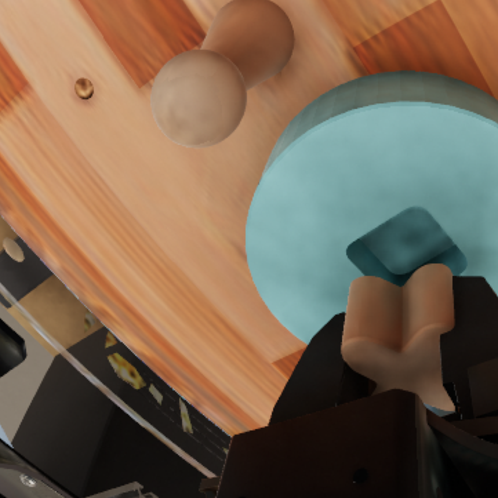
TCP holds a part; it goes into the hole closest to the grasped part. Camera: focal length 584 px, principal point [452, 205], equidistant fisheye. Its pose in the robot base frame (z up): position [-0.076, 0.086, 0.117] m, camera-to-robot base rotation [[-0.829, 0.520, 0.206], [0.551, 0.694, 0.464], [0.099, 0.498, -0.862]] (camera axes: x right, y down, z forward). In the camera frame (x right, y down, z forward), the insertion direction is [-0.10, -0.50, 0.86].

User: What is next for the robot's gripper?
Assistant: Swing the part's rear end 5 degrees away from the viewer, pivoting on its leading end. Roll it 23 degrees anticlockwise, as seen from its rear end. Shift the part 3 mm toward the viewer. Then slide it straight in.
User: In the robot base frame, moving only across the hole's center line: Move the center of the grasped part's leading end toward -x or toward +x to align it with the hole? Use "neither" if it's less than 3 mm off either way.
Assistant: neither
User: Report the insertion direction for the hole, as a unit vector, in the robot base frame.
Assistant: [0.00, 0.00, -1.00]
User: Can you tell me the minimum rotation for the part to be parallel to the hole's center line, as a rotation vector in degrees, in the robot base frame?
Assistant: [-5, 1, 0]
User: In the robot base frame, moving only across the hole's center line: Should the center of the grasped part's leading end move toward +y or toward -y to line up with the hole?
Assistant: -y
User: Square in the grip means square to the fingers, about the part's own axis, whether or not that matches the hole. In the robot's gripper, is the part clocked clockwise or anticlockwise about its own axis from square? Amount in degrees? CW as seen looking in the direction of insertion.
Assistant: clockwise, 10 degrees
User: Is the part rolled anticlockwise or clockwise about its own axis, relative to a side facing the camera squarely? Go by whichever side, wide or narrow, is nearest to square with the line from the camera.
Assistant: anticlockwise
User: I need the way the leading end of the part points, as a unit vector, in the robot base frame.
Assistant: [0.02, 0.08, -1.00]
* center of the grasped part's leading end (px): [409, 312]
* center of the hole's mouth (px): [407, 258]
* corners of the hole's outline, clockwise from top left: [340, 250], [418, 199], [473, 266], [398, 310]
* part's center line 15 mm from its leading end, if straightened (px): [411, 353]
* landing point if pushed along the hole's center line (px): [406, 266]
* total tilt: 5 degrees
